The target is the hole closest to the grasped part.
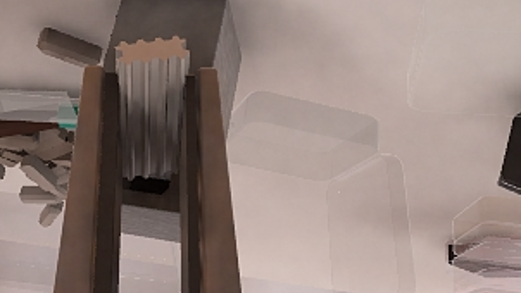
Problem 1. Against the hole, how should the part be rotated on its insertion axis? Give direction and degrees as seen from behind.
Clockwise 25°
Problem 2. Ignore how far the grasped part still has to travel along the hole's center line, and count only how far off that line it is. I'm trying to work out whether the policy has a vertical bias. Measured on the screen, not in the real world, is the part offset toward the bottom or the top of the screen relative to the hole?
Bottom
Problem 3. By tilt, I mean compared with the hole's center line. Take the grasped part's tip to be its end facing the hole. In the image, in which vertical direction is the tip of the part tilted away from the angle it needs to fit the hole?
Down
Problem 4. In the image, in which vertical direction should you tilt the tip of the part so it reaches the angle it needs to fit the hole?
Up
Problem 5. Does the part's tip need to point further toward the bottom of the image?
No
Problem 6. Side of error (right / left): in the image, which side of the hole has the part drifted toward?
Right
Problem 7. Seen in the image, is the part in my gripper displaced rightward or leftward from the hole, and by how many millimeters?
Rightward, 6.1 mm
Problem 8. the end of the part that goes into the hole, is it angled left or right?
left
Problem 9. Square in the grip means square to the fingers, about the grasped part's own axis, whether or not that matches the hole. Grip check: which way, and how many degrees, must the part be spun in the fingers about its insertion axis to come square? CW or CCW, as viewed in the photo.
CW 11°
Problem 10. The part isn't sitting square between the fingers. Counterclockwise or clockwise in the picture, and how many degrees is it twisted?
Counterclockwise, 11°
